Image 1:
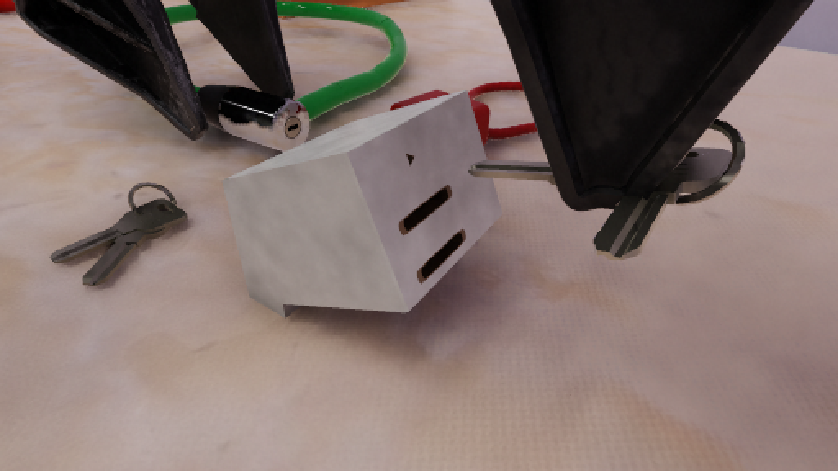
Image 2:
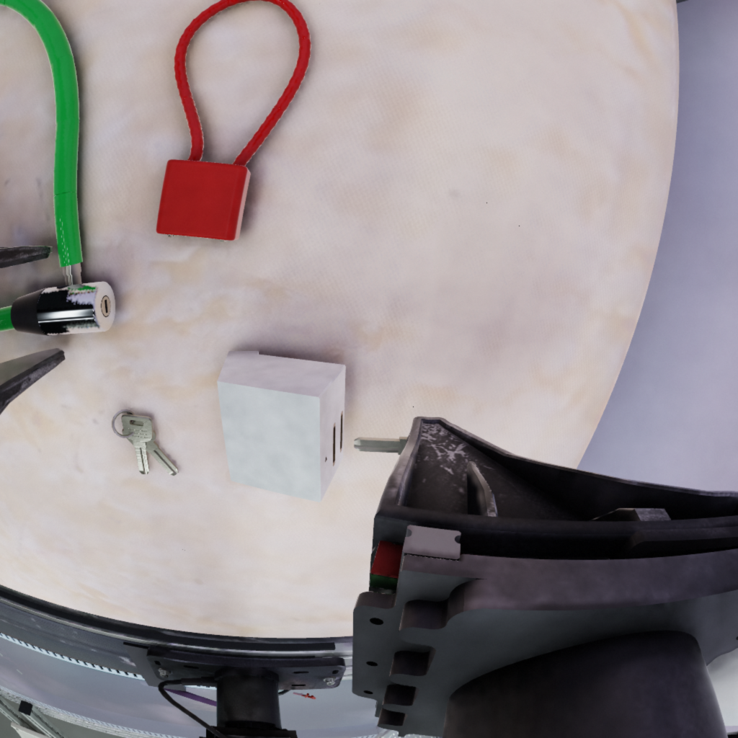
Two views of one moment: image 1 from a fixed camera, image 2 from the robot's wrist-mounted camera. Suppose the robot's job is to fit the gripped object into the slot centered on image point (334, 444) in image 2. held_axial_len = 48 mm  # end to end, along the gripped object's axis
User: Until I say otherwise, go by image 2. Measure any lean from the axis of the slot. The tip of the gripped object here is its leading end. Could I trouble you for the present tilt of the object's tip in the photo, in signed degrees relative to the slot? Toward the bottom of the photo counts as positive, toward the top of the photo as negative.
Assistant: +6°
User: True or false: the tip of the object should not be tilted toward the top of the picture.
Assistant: False
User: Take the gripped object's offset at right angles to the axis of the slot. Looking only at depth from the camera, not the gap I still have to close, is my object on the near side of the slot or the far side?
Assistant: It's on the near side.
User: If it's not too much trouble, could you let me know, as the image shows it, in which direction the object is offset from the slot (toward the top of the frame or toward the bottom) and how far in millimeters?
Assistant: Toward the top of the frame, 1.9 mm
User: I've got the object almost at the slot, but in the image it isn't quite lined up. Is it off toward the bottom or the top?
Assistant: top
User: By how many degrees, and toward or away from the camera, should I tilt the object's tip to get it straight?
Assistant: 9 degrees, away from the camera.
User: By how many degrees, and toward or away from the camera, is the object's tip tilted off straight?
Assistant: 9 degrees, toward the camera.
